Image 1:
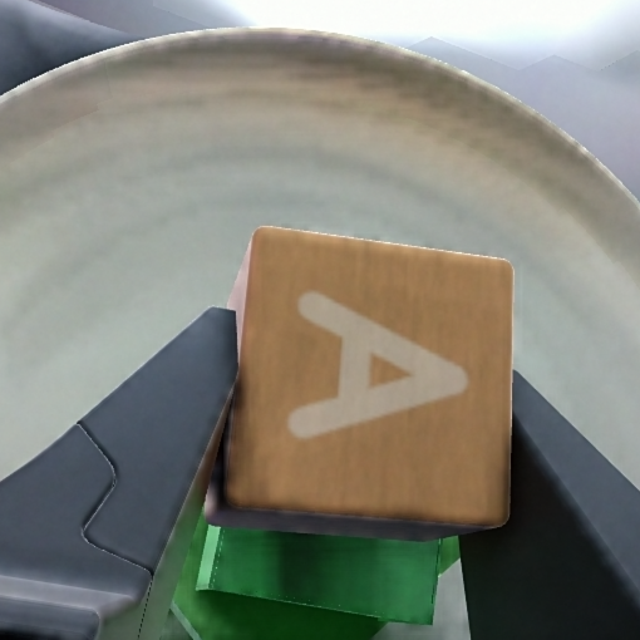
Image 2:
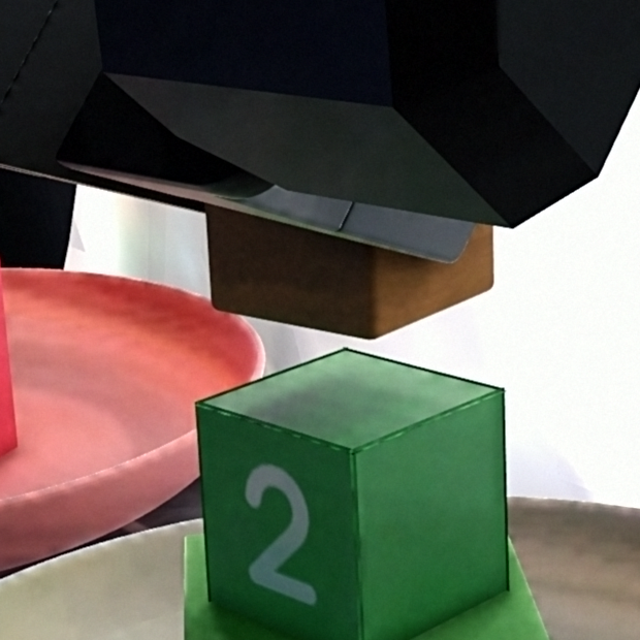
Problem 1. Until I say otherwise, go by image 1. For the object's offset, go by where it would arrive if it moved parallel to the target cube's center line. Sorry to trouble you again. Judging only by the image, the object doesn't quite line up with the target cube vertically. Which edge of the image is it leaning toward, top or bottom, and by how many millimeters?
Top, 8.0 mm

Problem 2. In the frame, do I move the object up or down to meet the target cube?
down

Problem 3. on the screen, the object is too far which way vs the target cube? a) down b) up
b

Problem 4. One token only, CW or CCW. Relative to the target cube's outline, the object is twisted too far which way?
CCW

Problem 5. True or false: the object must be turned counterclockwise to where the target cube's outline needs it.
False

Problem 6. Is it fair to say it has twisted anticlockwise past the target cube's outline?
Yes

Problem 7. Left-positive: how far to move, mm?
-4.2 mm

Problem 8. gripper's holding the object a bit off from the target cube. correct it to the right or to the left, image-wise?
to the right

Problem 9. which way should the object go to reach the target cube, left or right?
right

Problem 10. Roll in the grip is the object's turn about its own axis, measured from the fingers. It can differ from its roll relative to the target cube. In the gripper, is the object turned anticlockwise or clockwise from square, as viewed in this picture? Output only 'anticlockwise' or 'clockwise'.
anticlockwise

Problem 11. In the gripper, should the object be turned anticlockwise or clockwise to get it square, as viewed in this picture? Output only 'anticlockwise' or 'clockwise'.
clockwise
